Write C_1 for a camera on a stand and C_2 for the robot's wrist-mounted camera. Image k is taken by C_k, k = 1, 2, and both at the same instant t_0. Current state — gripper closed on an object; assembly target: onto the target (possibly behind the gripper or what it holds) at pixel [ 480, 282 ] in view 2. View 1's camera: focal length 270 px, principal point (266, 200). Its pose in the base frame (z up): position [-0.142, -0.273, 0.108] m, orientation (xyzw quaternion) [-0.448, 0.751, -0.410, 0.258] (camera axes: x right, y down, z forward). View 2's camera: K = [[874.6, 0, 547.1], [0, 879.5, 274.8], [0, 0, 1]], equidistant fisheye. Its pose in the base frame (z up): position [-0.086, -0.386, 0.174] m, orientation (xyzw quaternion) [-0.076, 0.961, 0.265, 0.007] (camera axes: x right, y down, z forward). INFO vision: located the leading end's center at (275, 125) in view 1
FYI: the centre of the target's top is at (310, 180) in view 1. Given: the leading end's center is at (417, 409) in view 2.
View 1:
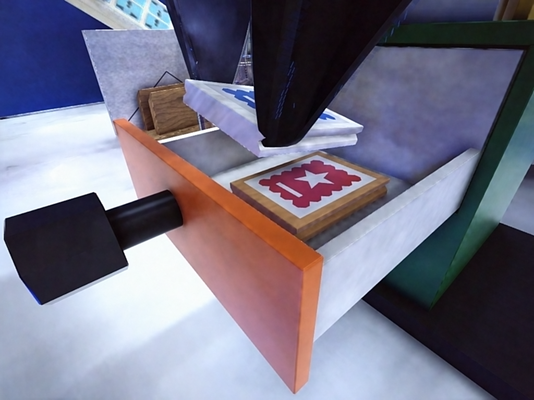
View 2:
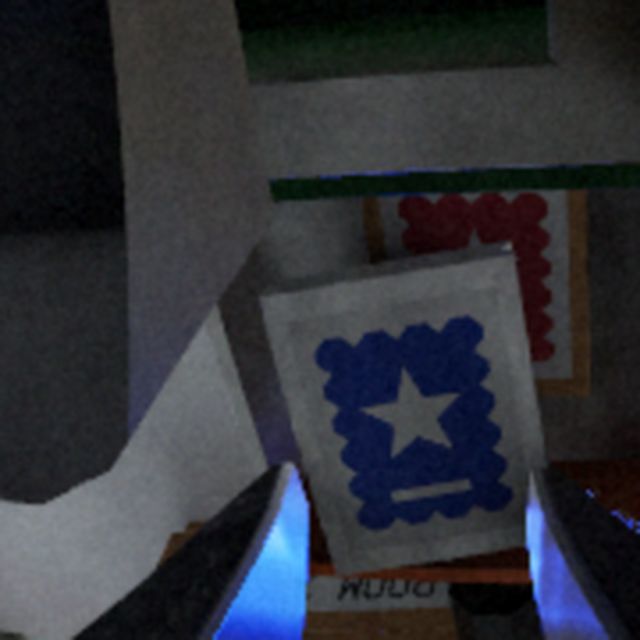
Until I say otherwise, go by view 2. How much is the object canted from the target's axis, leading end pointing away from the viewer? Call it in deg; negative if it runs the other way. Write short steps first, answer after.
If it were straight, the object would be seen about 41° from end-on
It's seen about 26° from end-on
Its rear end leans 41 - 26 = 15° toward the viewer, so its leading end points away from the viewer
So: 15

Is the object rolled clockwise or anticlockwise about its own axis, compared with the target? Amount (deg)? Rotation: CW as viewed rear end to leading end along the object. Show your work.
Across its leading end, its midline runs from (303, 427) to (533, 388)
Matched to the target, that would run from (301, 416) to (534, 399)
So it's rolled about 6° anticlockwise
So: 6° anticlockwise

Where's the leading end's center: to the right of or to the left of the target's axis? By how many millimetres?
4.2 mm left

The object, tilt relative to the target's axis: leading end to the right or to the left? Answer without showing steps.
Left

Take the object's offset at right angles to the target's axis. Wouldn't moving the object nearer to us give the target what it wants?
Yes
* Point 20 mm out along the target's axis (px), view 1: (315, 117)
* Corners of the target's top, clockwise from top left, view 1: (229, 182), (319, 150), (392, 179), (296, 229)
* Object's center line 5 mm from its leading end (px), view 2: (416, 426)
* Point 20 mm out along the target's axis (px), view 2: (461, 366)
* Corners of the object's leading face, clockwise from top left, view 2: (266, 282), (509, 239), (554, 517), (340, 552)
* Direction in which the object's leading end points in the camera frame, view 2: [-0.13, -0.30, 0.95]
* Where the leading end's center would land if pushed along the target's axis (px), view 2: (438, 332)
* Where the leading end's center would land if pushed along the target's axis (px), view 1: (275, 180)
